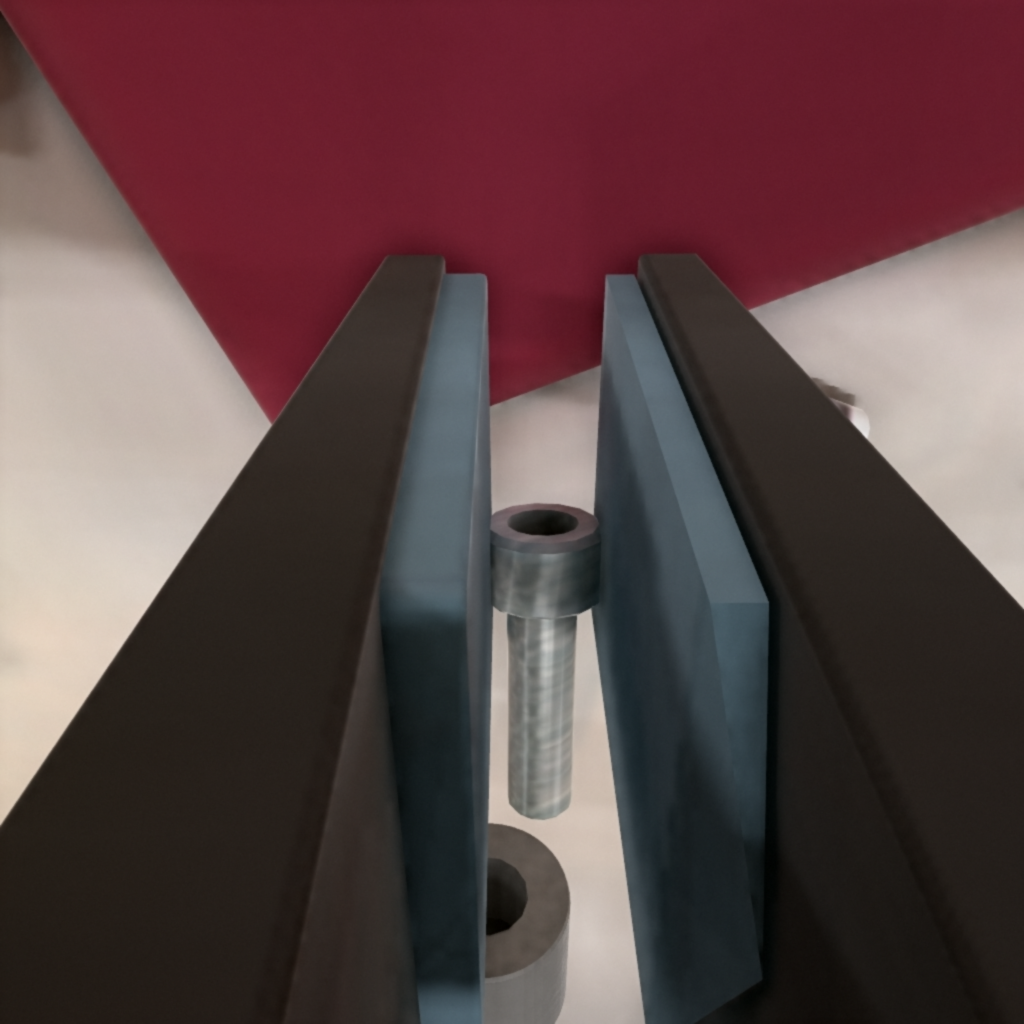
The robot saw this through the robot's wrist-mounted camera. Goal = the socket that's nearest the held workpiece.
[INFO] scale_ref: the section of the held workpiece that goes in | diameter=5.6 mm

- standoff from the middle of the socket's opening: 14.5 mm

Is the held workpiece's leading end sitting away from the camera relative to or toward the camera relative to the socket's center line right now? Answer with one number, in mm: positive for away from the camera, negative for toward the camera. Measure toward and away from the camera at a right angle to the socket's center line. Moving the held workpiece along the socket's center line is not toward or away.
-0.3
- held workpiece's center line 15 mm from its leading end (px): (541, 648)

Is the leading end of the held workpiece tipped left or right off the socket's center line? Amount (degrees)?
0°

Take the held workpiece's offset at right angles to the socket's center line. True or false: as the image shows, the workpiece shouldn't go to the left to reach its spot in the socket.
False

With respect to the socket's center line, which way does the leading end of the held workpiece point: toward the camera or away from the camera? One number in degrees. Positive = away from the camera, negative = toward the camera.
-15

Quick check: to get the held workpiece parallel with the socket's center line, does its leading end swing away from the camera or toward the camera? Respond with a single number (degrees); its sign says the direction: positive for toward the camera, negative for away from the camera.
-15
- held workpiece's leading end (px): (539, 801)
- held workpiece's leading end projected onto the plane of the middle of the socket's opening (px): (538, 896)
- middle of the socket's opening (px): (485, 894)
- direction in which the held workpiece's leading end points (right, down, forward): [0.00, 0.94, 0.35]
